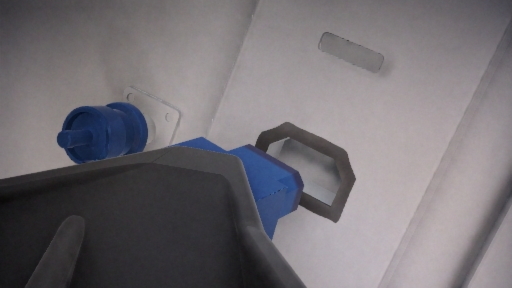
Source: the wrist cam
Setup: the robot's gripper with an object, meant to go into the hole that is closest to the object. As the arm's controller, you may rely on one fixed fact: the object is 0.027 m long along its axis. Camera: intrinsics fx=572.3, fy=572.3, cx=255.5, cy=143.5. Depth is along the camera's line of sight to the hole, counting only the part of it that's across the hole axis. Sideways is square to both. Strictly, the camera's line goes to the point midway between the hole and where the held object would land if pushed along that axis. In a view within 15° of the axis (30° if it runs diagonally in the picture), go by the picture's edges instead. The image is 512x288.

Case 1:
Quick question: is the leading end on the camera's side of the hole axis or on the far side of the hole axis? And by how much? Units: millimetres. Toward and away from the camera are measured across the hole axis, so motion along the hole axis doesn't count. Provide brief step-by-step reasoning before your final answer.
Leading end at [269, 173], hole at [301, 168]
Gap along the axis ≈ 13.4 mm
Pushed straight in, it lands at [289, 165]
Its miss has a component of 10.1 px away from the camera
Scale that way ≈ 4.28 px/mm
Offset = 10.1 / 4.28 = 2.4 mm
=> far side, 2.4 mm

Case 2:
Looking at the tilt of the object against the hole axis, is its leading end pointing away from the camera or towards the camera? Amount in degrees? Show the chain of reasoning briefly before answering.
If it were straight, the object would be seen about 22° from end-on
It's seen about 41° from end-on
Its rear end leans 41 - 22 = 19° away from the camera, so its leading end points towards the camera
=> towards, 19°

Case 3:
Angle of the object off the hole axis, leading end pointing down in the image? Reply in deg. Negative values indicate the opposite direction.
0

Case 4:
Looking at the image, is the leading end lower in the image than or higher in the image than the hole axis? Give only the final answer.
higher

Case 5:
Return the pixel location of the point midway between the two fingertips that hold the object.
[195, 190]

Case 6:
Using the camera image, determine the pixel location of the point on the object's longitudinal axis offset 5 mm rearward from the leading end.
[253, 180]

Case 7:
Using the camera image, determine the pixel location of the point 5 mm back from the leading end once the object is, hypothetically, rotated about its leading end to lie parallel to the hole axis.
[260, 177]
